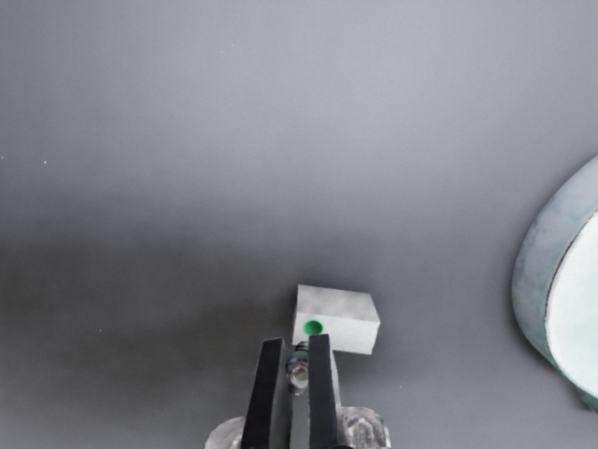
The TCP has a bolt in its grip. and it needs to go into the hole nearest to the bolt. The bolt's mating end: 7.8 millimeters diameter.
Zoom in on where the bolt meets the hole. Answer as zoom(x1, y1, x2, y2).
zoom(220, 279, 390, 449)
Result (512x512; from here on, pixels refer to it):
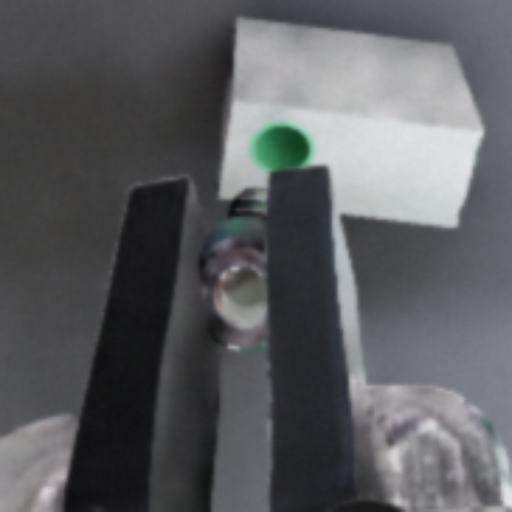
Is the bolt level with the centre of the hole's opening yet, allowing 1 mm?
No
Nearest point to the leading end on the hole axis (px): (283, 196)
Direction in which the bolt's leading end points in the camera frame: [0.09, 0.07, 0.99]
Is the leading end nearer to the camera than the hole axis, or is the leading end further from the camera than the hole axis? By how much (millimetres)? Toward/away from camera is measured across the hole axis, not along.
Further, 3 mm
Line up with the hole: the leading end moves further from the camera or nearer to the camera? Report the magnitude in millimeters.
Nearer, 3 mm
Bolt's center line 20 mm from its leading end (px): (245, 280)
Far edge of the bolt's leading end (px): (256, 243)
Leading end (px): (256, 214)
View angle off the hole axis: 40 degrees
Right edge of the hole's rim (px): (310, 149)
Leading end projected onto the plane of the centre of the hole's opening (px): (257, 166)
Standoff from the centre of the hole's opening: 10 mm
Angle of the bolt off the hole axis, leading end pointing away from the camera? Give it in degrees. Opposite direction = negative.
23
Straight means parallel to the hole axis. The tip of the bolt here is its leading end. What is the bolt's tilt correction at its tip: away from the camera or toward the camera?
The tip needs 23° toward the camera.
